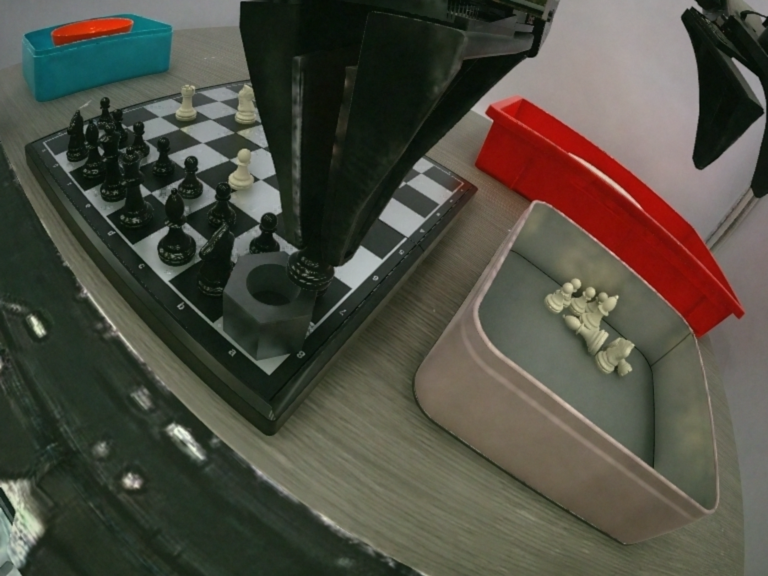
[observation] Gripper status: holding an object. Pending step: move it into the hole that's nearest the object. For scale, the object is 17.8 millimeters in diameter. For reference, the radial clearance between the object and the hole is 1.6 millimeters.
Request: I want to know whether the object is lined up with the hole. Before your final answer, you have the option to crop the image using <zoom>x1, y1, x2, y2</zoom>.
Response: <zoom>230, 200, 410, 380</zoom>
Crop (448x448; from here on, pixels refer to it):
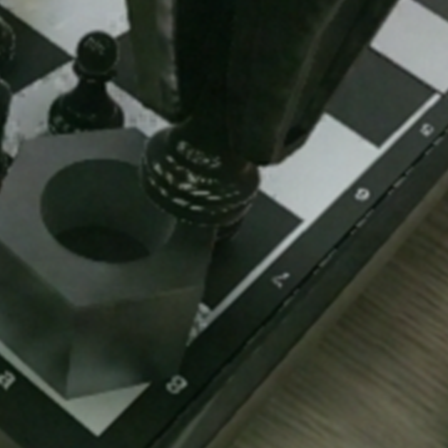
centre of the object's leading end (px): (193, 188)
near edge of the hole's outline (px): (94, 260)
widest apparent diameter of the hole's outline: 137 px
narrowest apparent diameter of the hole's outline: 103 px
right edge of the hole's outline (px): (175, 223)
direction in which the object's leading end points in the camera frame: [-0.40, 0.75, 0.53]
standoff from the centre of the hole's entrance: 0.0069 m
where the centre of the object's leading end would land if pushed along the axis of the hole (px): (185, 219)
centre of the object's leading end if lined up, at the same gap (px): (114, 176)
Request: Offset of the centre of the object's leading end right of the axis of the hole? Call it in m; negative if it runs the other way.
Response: +0.0119
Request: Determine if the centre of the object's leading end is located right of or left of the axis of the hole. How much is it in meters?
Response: 0.0119 m right
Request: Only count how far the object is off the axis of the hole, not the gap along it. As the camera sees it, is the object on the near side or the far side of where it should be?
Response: the far side
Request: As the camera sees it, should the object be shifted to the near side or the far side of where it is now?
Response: the near side
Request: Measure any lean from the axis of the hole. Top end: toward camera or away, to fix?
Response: toward
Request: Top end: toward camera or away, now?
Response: away
